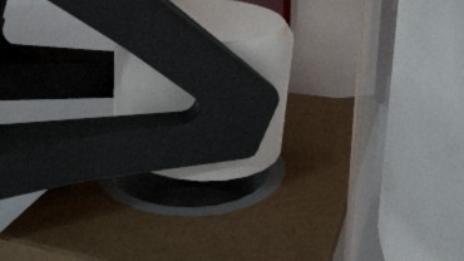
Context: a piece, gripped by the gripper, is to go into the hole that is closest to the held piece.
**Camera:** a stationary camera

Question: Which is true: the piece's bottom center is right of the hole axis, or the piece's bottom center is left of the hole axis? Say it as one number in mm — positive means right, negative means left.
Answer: 1.9

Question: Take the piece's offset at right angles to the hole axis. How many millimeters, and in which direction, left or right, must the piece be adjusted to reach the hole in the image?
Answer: 1.9 mm, left

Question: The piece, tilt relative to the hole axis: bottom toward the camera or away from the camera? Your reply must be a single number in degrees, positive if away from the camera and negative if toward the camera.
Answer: -1

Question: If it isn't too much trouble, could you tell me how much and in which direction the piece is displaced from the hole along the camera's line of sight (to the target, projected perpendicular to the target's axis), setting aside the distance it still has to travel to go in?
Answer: 5.5 mm toward the camera

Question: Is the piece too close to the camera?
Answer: Yes.

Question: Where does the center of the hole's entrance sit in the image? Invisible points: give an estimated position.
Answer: (189, 164)

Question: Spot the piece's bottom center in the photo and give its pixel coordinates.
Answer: (196, 140)

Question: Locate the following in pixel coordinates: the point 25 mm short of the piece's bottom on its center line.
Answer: (201, 34)

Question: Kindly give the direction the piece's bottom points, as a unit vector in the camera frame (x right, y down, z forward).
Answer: [-0.03, 0.93, 0.37]

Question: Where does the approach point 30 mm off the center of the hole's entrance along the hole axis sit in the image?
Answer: (184, 47)

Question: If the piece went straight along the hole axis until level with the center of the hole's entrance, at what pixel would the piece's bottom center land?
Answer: (198, 176)
